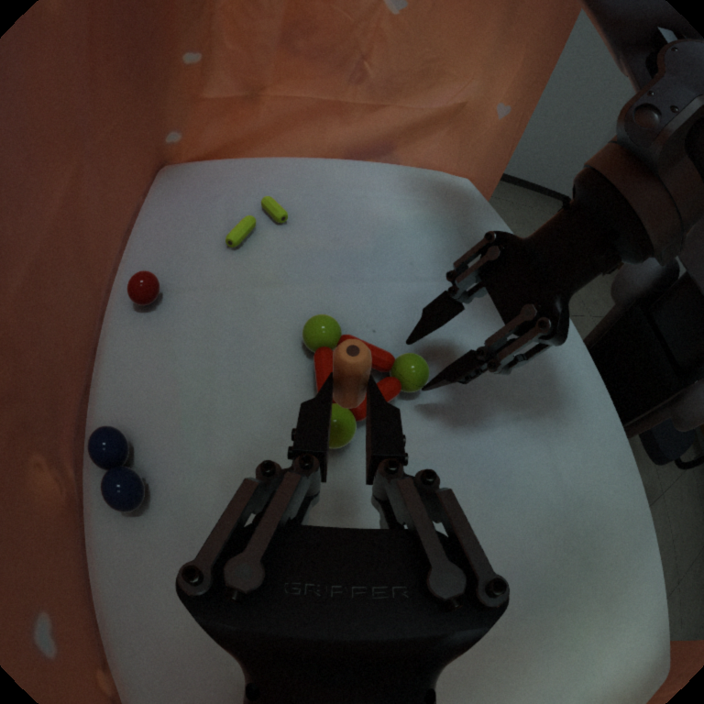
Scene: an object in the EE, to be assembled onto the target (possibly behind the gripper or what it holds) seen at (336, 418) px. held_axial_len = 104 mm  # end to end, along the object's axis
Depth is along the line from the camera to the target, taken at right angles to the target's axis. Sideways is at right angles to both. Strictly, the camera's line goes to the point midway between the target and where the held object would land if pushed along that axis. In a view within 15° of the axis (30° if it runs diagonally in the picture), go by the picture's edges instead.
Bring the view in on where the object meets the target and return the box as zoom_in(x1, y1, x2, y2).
zoom_in(300, 360, 400, 460)
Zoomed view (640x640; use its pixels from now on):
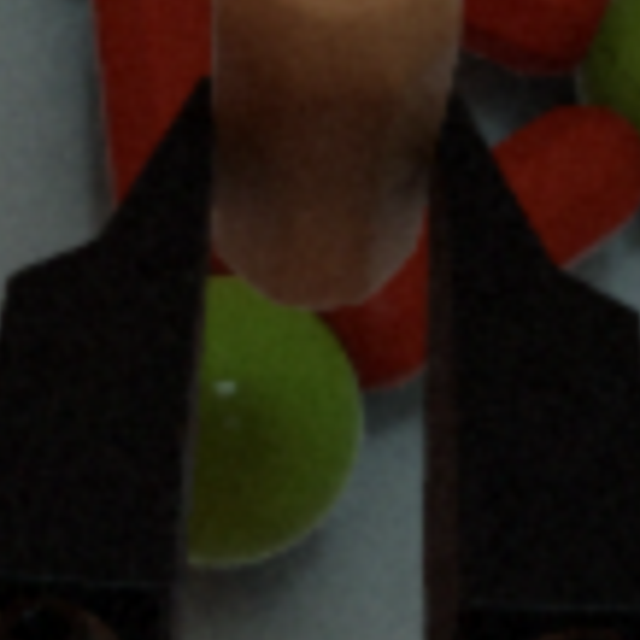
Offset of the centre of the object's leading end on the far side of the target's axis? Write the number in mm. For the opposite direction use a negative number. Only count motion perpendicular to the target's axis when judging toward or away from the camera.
-3.0
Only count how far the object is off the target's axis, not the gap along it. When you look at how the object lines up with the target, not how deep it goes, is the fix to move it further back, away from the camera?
Yes
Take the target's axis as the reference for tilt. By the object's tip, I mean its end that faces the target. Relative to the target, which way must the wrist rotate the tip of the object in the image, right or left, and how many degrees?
Left, 8 degrees
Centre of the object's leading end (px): (301, 348)
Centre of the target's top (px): (237, 370)
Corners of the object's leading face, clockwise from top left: (156, 351), (295, 218), (444, 344), (307, 485)
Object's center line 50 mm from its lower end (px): (322, 121)
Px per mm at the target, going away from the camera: 8.3
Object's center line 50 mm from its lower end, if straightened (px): (411, 127)
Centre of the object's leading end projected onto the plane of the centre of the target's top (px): (268, 412)
